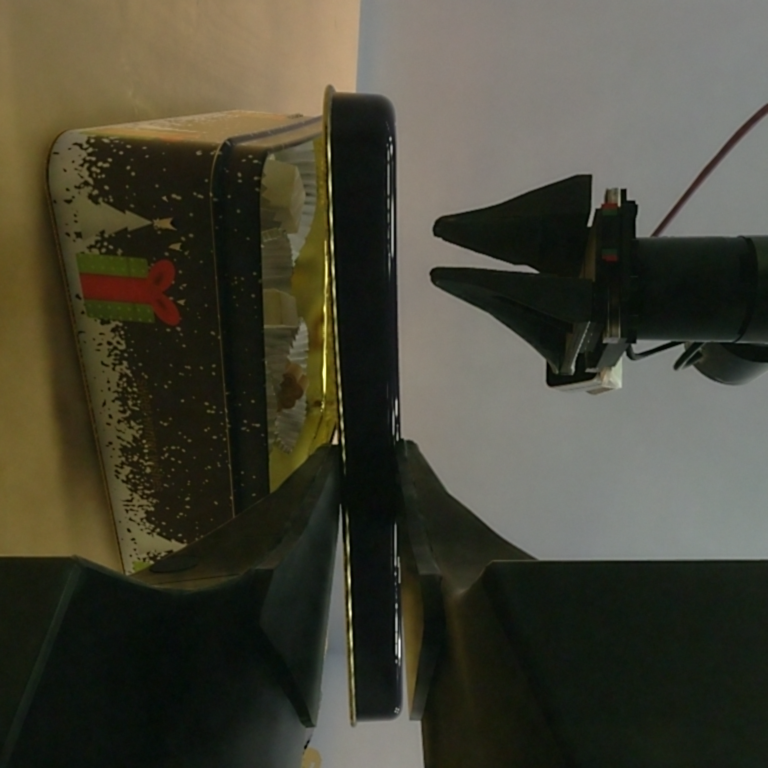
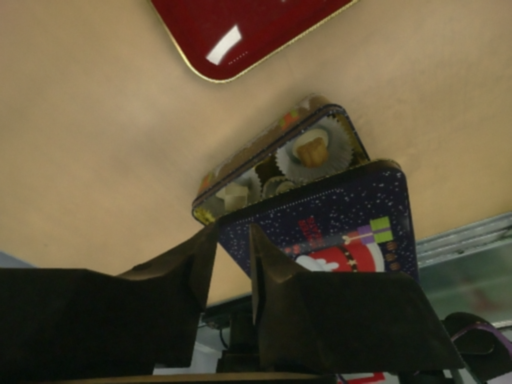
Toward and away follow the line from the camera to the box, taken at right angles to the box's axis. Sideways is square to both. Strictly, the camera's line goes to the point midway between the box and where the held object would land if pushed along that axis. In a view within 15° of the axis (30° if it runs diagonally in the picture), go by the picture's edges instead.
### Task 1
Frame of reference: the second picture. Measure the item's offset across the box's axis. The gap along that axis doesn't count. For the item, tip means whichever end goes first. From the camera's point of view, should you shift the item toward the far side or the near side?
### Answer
The near side

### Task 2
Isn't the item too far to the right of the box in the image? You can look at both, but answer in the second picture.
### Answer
Yes

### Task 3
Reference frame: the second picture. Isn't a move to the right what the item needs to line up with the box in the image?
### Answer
No

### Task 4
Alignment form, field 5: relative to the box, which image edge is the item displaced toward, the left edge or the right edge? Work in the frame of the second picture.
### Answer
Right edge

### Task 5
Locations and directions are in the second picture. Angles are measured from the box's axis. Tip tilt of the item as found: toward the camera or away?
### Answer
As found, the tip is tilted 4.7° away from the camera.

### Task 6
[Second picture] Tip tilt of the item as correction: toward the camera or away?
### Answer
As correction, the tip should be tilted 4.7° toward the camera.

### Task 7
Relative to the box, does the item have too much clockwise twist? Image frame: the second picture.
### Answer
Yes.

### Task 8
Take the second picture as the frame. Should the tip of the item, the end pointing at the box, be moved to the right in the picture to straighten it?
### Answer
No

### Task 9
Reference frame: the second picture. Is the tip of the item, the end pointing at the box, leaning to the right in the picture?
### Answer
Yes
